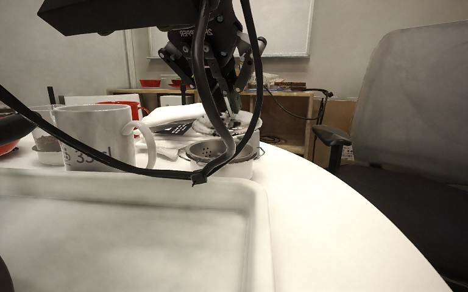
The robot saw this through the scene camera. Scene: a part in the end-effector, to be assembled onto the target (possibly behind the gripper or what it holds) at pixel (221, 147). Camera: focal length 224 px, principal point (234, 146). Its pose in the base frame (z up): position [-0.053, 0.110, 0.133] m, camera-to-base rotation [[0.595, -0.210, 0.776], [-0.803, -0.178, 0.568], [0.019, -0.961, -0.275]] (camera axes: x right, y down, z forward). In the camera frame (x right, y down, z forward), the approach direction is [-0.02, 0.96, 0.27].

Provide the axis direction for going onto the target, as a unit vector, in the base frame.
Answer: [0.00, 0.00, -1.00]
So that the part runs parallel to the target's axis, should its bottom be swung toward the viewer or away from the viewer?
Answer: toward
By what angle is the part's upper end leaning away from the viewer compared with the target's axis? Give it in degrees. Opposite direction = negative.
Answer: -10
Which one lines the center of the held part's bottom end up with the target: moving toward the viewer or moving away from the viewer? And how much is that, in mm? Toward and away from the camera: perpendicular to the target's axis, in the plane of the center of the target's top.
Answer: Can't tell exactly from this view: probably between 17 mm toward and 4 mm away. I'd look again from closer, or from another side.
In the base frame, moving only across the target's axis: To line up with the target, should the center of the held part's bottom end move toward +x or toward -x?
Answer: -x
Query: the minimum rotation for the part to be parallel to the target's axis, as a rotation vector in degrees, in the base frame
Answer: [-3, 10, 0]
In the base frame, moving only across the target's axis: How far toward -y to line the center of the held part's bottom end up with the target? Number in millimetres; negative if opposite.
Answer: -4
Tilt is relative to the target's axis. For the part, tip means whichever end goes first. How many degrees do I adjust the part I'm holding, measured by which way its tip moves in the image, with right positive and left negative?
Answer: -4°
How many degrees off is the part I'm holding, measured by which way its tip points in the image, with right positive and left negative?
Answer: 4°
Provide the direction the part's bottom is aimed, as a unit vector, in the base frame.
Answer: [0.17, 0.06, -0.98]
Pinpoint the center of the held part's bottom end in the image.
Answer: (227, 123)
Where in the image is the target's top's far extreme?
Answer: (222, 138)
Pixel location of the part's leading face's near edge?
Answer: (228, 137)
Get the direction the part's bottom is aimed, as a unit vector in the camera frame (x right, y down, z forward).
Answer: [0.04, 0.90, 0.44]
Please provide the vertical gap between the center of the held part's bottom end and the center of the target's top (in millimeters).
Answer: 34 mm
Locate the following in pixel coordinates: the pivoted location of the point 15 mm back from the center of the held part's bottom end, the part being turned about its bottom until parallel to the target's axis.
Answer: (227, 112)
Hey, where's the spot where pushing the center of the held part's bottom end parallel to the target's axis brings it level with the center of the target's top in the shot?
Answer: (227, 147)
